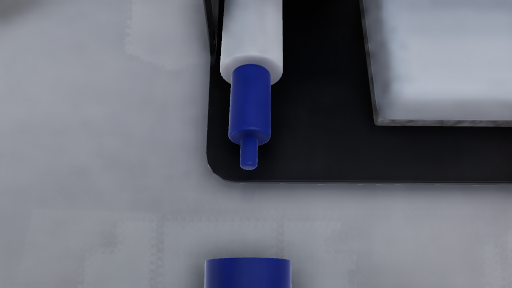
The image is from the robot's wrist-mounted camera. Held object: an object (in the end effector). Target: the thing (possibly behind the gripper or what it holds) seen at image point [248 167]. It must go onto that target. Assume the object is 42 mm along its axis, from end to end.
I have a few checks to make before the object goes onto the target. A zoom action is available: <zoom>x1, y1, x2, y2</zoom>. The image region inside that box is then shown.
<zoom>140, 68, 360, 288</zoom>
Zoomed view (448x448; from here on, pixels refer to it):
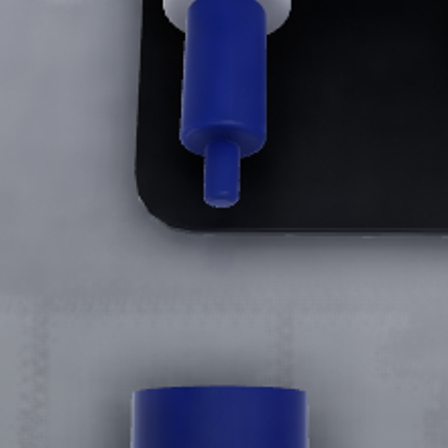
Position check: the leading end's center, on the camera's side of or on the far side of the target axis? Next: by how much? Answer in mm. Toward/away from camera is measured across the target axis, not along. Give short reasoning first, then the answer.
Leading end at [220, 393], target at [221, 203]
Gap along the axis ≈ 23.0 mm
Pushed straight on, it lands at [222, 194]
Its miss has a component of 9.2 px towards the camera
Scale that way ≈ 2.78 px/mm
Offset = 9.2 / 2.78 = 3.3 mm
Answer: Camera's side, 3.3 mm
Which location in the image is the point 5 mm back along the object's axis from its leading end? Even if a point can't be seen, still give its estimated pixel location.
[220, 442]
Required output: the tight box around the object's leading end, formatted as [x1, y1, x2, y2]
[132, 385, 307, 400]
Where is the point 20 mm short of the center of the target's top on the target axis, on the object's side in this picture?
[218, 369]
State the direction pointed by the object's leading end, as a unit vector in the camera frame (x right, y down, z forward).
[0.00, -0.93, 0.36]
